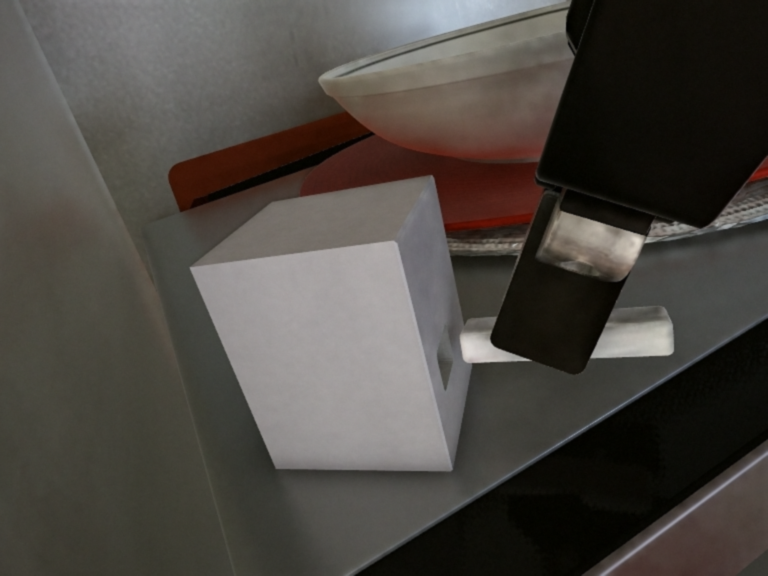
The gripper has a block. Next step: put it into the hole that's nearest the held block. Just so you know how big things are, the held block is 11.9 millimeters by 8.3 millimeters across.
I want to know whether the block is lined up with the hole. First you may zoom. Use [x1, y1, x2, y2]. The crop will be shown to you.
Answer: [400, 240, 640, 480]
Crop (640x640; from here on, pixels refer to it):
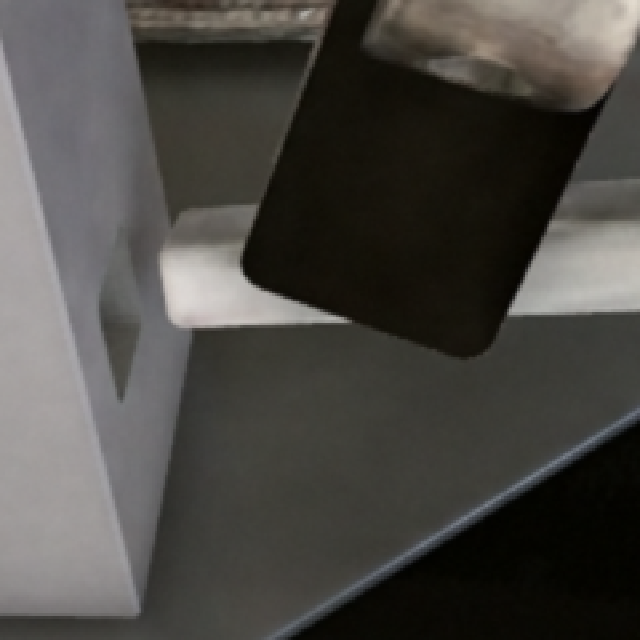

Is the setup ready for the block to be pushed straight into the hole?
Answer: No. Roll the block 10 degrees counterclockwise, as seen from its back end. Move the block 4 mm down in the image. Then slide it straight in.

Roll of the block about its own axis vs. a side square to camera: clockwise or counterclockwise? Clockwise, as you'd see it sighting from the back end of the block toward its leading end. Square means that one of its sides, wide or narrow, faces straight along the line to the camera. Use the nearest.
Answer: counterclockwise

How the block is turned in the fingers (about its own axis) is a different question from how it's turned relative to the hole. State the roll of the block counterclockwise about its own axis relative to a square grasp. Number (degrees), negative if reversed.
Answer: -2
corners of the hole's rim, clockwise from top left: (121, 217), (143, 316), (120, 411), (96, 306)
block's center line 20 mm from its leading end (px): (385, 256)
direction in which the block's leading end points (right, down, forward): [-0.93, 0.09, 0.35]
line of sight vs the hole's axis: 77 degrees
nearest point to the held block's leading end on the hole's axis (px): (173, 308)
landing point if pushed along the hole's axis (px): (120, 271)
